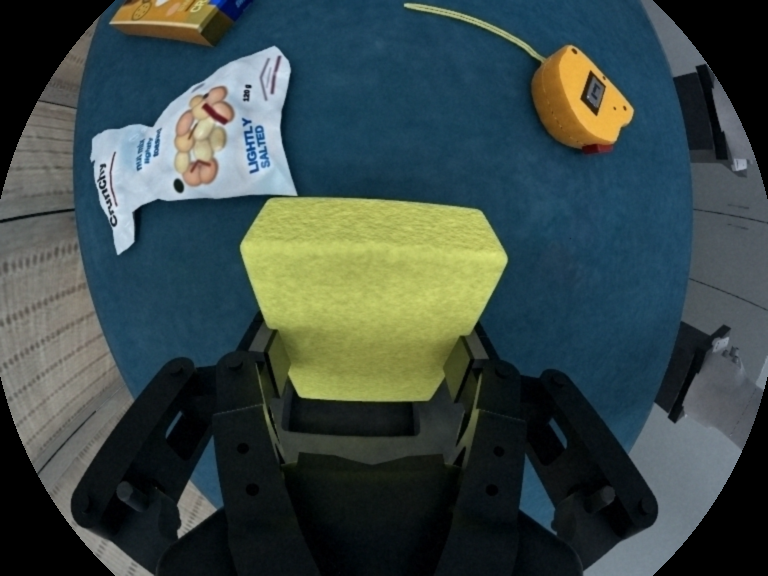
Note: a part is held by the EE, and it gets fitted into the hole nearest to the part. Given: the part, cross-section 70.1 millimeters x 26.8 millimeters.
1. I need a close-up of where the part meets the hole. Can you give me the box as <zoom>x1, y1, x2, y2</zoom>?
<zoom>190, 150, 560, 520</zoom>
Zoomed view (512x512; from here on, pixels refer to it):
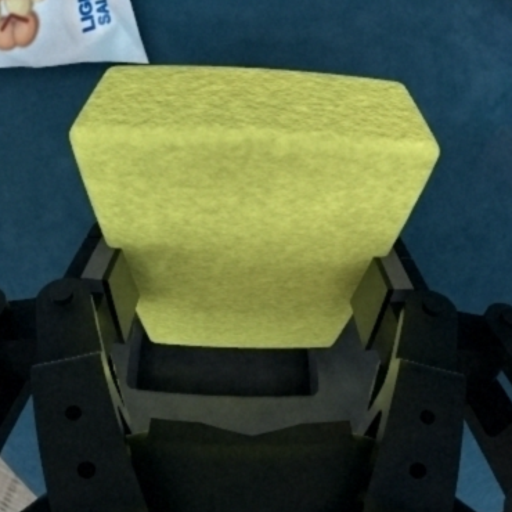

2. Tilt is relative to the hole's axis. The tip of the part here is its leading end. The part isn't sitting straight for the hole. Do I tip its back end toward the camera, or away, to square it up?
Toward

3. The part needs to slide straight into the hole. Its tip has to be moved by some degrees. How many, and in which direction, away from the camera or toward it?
2 degrees, away from the camera.

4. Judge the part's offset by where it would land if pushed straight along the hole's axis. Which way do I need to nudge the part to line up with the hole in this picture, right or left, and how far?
Left, 7.4 mm

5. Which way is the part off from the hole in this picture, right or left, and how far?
Right, 7.4 mm

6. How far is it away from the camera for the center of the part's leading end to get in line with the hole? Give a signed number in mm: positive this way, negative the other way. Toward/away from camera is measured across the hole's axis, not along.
-14.9

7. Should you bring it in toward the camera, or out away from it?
In toward the camera

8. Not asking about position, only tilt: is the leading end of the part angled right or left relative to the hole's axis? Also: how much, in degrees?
0 deg

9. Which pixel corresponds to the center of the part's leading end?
[242, 318]

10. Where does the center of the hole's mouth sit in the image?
[222, 358]

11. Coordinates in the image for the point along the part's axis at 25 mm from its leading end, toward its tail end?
[244, 287]

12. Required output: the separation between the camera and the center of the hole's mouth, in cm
15.1 cm

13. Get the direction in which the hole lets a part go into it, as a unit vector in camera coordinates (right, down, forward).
[-0.09, 0.66, 0.74]

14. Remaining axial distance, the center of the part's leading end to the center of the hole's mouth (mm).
6.7 mm

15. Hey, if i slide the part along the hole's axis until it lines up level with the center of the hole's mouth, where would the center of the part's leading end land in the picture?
[241, 324]
